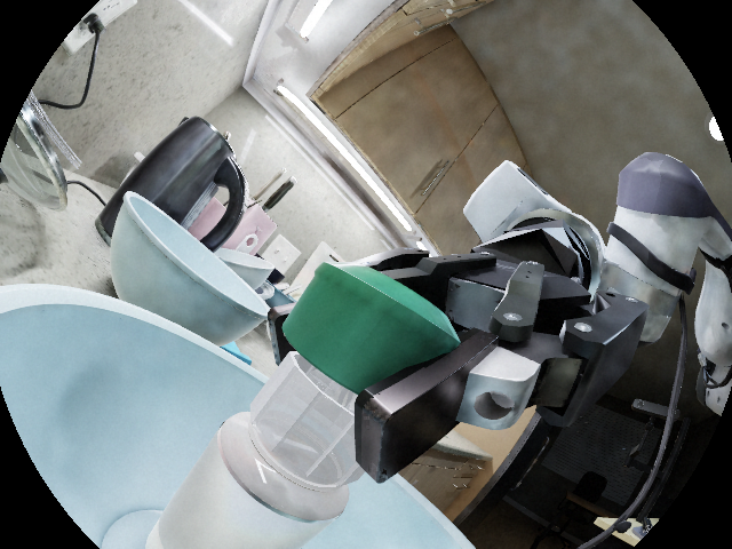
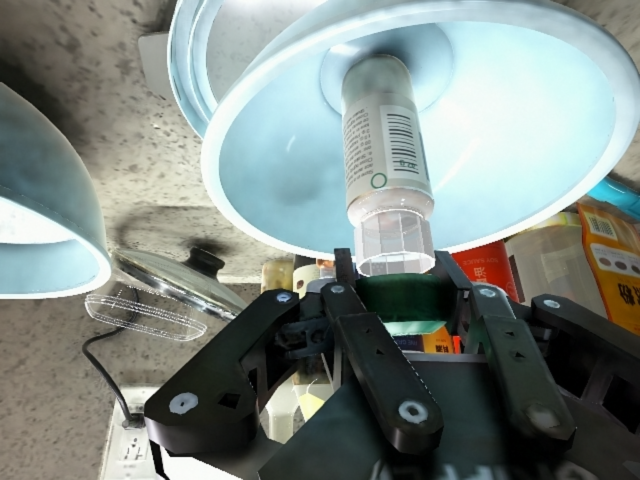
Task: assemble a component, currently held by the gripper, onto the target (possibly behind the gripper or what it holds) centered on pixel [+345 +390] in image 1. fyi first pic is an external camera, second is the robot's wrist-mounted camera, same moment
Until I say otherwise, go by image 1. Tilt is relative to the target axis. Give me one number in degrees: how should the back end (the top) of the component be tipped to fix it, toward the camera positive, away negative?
-6°
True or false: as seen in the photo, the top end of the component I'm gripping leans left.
True
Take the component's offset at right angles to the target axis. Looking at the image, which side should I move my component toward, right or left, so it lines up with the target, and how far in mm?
Right, 2.6 mm
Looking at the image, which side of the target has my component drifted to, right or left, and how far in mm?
Left, 2.6 mm
